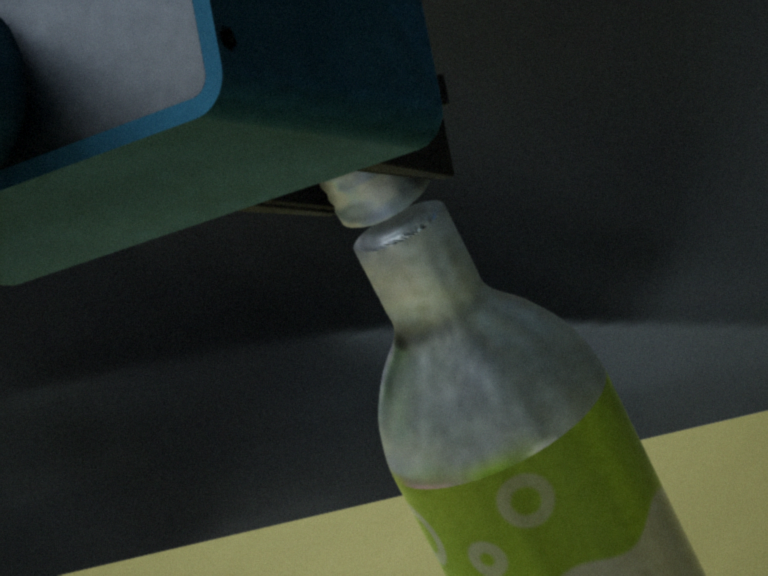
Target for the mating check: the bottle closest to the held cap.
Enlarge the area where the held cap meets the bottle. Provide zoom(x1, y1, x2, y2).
zoom(300, 130, 450, 280)
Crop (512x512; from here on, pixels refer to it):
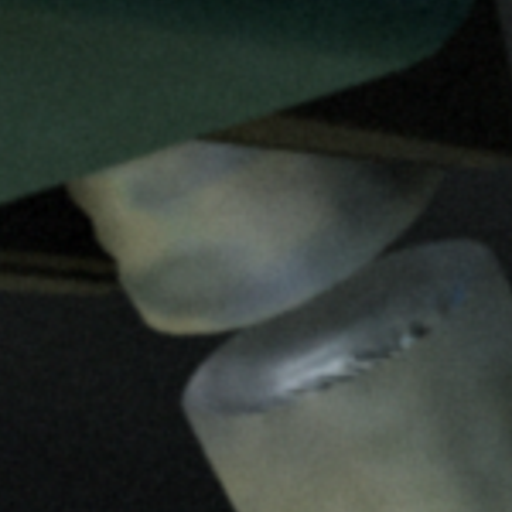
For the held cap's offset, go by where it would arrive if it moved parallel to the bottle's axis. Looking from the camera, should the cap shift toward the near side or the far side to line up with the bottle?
Near side
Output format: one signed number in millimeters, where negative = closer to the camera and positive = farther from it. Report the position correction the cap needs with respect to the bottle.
-15
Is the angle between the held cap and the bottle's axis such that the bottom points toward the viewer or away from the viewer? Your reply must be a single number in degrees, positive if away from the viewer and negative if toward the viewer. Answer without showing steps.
5
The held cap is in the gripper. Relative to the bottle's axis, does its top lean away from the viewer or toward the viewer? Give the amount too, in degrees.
Toward, 5°
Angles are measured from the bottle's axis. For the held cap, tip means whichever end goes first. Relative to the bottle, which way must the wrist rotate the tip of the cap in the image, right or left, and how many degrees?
Left, 5 degrees
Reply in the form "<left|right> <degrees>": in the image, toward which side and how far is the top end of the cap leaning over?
left 5
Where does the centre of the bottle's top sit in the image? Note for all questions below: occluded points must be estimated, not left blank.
[337, 330]
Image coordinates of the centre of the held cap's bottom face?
[303, 232]
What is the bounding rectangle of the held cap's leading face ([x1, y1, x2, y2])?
[146, 122, 460, 344]
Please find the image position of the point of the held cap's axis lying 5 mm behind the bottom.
[272, 182]
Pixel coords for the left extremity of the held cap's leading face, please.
[148, 326]
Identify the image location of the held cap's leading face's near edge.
[335, 292]
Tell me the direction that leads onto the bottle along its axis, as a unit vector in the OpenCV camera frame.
[0.44, 0.84, 0.32]
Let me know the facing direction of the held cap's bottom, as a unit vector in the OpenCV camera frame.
[0.49, 0.77, 0.40]
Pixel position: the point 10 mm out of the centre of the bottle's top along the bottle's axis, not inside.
[281, 221]
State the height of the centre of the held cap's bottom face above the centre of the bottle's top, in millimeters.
4 mm
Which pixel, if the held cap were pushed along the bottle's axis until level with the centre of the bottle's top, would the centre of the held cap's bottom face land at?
[324, 273]
